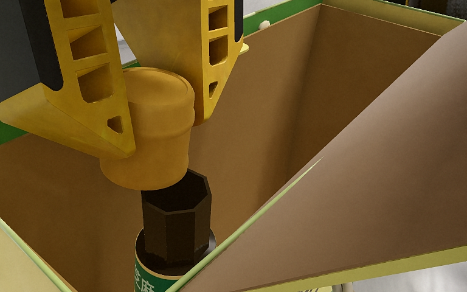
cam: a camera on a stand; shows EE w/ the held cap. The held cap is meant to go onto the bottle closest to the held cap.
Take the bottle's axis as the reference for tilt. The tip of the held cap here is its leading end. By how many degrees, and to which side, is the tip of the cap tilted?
5.6° to the left

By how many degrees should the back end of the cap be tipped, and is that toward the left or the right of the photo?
5.6°, toward the left.

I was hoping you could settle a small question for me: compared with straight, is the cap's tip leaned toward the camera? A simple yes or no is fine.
Yes

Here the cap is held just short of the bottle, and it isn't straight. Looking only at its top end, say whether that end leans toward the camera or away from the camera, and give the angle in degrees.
Away from the camera, 2.0°

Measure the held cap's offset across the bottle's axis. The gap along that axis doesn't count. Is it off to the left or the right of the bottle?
left

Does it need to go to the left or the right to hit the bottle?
right

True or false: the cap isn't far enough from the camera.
False

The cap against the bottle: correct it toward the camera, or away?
toward the camera

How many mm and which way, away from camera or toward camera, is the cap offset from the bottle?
10 mm away from the camera.
